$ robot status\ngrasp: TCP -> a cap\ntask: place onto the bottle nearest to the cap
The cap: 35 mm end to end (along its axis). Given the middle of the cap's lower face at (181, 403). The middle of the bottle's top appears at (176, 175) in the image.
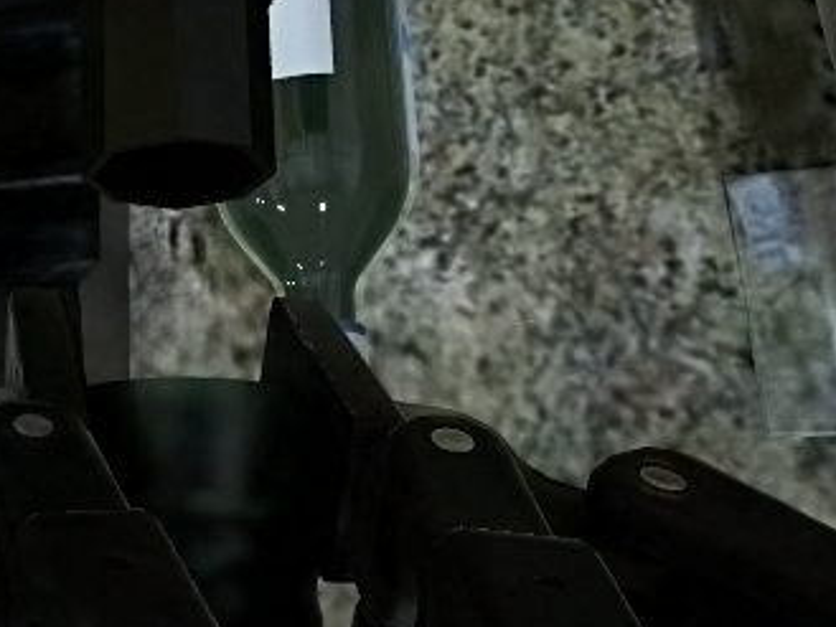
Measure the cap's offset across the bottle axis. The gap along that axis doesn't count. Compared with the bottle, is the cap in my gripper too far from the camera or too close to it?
It's too far from the camera.
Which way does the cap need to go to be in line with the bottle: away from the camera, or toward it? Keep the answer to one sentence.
It needs to go toward the camera.
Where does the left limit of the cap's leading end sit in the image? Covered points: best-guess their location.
(60, 403)
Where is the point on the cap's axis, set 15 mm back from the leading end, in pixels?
(185, 524)
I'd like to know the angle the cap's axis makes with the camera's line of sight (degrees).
79 degrees
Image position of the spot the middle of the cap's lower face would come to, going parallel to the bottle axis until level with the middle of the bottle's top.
(177, 180)
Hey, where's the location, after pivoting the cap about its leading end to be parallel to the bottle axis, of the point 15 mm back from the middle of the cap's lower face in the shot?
(184, 524)
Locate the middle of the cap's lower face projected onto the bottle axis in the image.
(181, 400)
